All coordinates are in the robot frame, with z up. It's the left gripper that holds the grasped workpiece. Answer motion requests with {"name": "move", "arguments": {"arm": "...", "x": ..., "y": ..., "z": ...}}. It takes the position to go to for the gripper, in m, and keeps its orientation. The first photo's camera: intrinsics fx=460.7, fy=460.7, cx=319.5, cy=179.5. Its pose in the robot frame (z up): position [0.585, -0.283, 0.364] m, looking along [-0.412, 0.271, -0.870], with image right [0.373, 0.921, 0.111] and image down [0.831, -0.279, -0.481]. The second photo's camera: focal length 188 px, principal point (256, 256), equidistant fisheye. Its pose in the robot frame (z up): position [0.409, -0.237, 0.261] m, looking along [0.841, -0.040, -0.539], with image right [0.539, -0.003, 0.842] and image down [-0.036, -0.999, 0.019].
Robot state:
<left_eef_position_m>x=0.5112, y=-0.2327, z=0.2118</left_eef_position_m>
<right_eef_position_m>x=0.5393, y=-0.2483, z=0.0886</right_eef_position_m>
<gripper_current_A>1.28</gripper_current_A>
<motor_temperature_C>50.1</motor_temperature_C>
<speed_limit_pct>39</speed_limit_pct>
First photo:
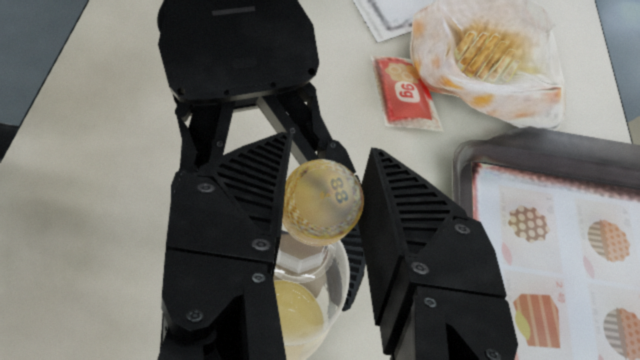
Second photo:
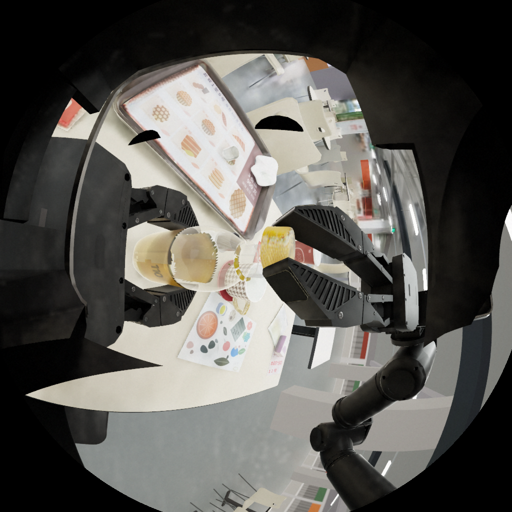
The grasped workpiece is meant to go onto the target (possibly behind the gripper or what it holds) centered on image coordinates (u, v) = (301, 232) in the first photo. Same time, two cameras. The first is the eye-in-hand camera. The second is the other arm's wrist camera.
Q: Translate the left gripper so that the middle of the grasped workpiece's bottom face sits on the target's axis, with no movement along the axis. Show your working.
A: Now at x=0.5112, y=-0.2327, z=0.2118
Move by x=0.0058, y=-0.0085, z=0.0000
x: 0.5112 + 0.0058 = 0.5170
y: -0.2327 - 0.0085 = -0.2412
z: 0.2118 + 0.0000 = 0.2118
=> {"name": "move", "arguments": {"arm": "left", "x": 0.5170, "y": -0.2412, "z": 0.2118}}

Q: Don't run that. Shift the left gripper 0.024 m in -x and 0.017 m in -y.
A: {"name": "move", "arguments": {"arm": "left", "x": 0.4872, "y": -0.2497, "z": 0.2118}}
